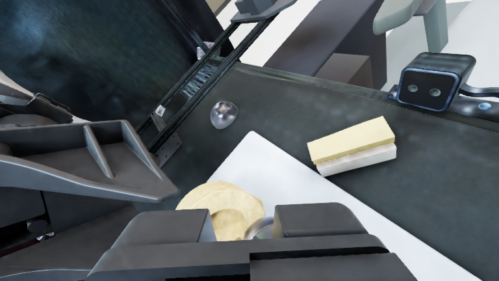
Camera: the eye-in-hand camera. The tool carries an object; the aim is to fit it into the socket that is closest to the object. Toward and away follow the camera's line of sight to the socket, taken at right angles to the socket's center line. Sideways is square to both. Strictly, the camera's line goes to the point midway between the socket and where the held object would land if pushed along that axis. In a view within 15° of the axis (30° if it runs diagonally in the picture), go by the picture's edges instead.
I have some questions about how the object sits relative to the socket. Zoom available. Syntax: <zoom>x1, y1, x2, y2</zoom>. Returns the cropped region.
<zoom>190, 111, 360, 281</zoom>
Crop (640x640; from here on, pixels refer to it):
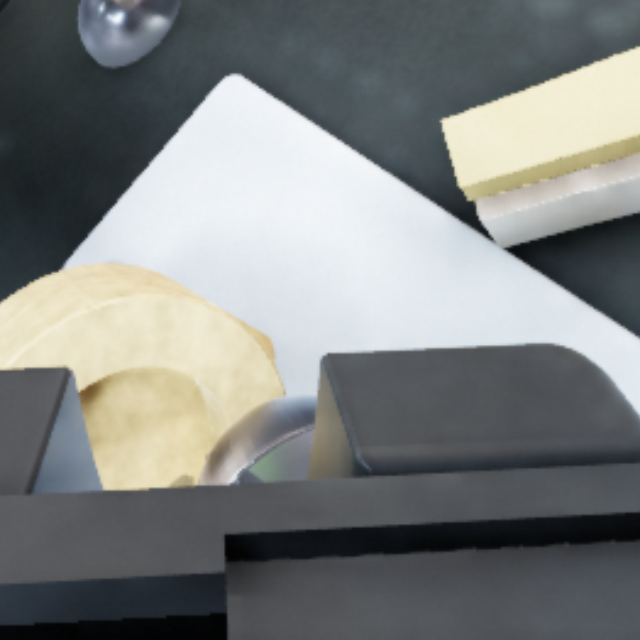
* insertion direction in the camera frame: [-0.44, -0.01, 0.90]
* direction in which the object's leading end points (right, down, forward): [-0.33, -0.26, 0.91]
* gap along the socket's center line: 11.8 mm

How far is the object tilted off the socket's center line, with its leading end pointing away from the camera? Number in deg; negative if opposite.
-8

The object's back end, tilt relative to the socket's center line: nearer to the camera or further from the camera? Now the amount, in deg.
further, 8 deg
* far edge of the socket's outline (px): [200, 548]
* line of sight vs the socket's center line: 34 deg
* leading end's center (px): [268, 441]
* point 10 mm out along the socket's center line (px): [150, 502]

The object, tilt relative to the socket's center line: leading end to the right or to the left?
right

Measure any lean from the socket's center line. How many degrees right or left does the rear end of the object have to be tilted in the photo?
14° right.
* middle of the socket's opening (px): [135, 480]
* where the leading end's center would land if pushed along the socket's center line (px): [244, 420]
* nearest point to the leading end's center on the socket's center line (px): [153, 506]
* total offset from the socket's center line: 29.9 mm
